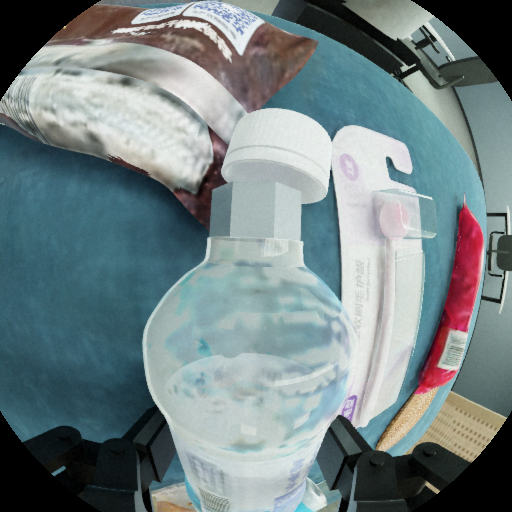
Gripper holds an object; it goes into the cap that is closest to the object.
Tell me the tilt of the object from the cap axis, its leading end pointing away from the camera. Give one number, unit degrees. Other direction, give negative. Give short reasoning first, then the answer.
If it were straight, the object would be seen about 72° from end-on
It's seen about 75° from end-on
Its back end leans 75 - 72 = 3° farther from the camera, so its leading end points closer to the camera
=> -3
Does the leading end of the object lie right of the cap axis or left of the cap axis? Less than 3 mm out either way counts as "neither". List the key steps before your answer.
Leading end at (257, 194), cap at (273, 185)
Gap along the axis ≈ 3.6 mm
Pushed straight in, it lands at (260, 182)
Its miss has a component of 13.6 px left
Scale that way ≈ 3.55 px/mm
Offset = 13.6 / 3.55 = 3.8 mm
=> Left
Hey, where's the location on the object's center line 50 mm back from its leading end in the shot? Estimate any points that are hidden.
(250, 363)
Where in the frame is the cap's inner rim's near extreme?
(280, 164)
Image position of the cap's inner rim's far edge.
(269, 199)
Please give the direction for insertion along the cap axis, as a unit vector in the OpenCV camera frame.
[0.22, -0.98, 0.02]
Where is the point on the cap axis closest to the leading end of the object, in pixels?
(270, 197)
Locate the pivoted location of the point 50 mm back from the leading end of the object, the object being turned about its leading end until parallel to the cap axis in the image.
(220, 363)
